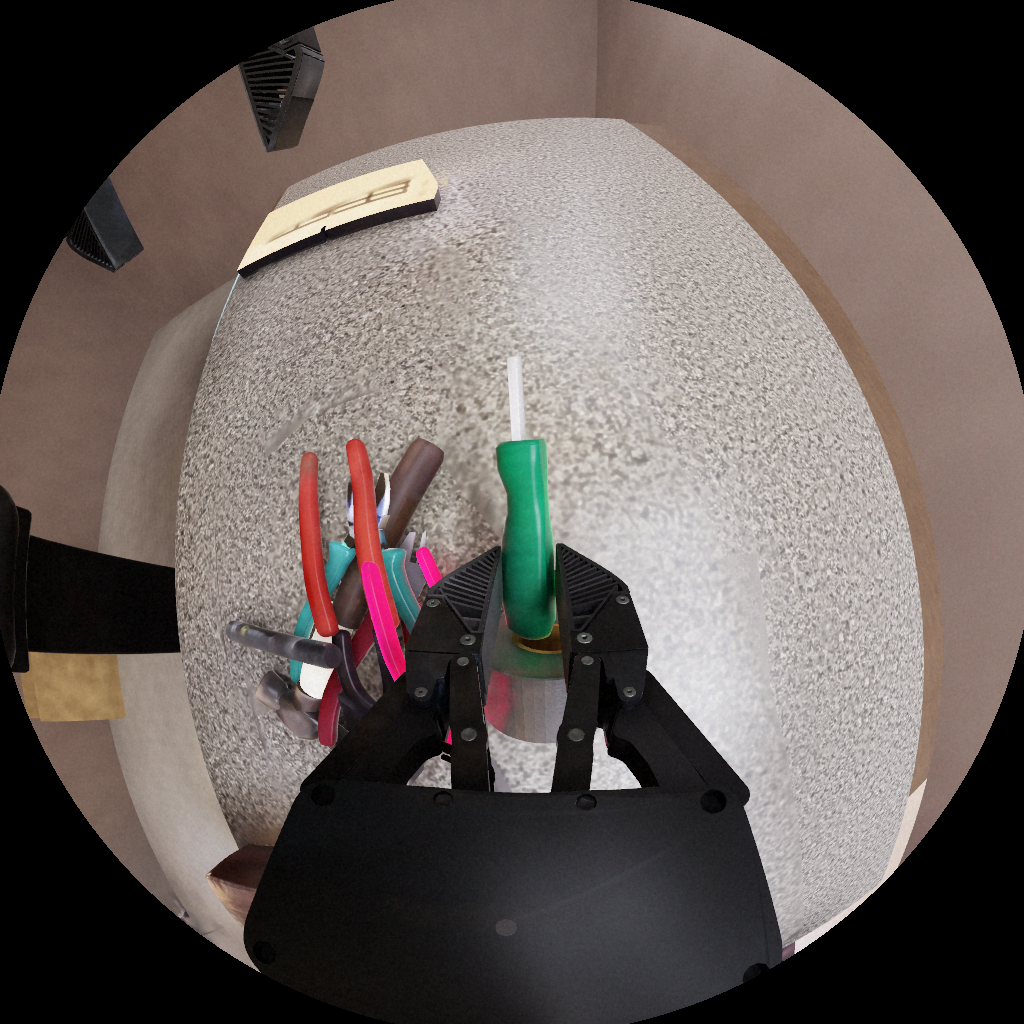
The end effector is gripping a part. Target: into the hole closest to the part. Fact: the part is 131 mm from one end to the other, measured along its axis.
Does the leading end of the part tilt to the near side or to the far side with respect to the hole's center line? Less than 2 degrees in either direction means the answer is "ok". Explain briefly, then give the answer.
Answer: If it were straight, the part would be seen about 61° from end-on
It's seen about 58° from end-on
Its back end leans 61 - 58 = 3° to the near side, so its leading end points to the far side
Answer: far side
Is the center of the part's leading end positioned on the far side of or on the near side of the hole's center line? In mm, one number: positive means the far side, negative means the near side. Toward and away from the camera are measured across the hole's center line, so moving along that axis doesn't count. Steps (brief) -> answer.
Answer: Leading end at [533, 634], hole at [546, 637]
Gap along the axis ≈ 2.1 mm
Pushed straight in, it lands at [533, 637]
Its miss has a component of 0.2 px to the far side
Scale that way ≈ 0.95 px/mm
Offset = 0.2 / 0.95 = 0.2 mm
Answer: +0.2
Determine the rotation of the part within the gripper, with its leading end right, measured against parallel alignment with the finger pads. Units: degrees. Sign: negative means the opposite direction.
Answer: +2
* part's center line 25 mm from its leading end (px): [531, 589]
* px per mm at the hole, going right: 2.0
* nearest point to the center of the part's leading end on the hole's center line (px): [546, 633]
